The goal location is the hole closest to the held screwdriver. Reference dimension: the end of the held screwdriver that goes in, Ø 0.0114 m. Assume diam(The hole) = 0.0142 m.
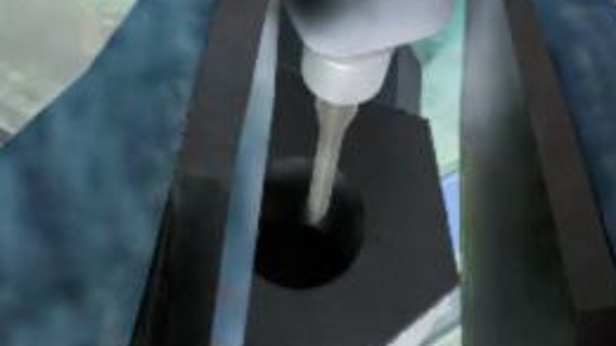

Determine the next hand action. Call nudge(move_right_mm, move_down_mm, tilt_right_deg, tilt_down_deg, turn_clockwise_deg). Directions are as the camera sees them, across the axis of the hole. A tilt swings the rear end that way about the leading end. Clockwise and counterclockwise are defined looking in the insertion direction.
nudge(-1.6, -0.8, -4, 19, 0)
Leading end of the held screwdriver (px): (316, 216)
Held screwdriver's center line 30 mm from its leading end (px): (348, 42)
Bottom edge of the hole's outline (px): (299, 289)
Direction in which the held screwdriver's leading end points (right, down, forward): [-0.06, 0.60, 0.80]

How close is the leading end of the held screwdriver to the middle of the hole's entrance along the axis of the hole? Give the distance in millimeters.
Hard to tell when looking along the axis: about 0 to 15 mm. A look from the side would settle it.
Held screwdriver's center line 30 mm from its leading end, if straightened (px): (325, 147)
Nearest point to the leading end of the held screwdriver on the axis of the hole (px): (300, 208)
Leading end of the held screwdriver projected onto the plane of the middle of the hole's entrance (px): (314, 230)
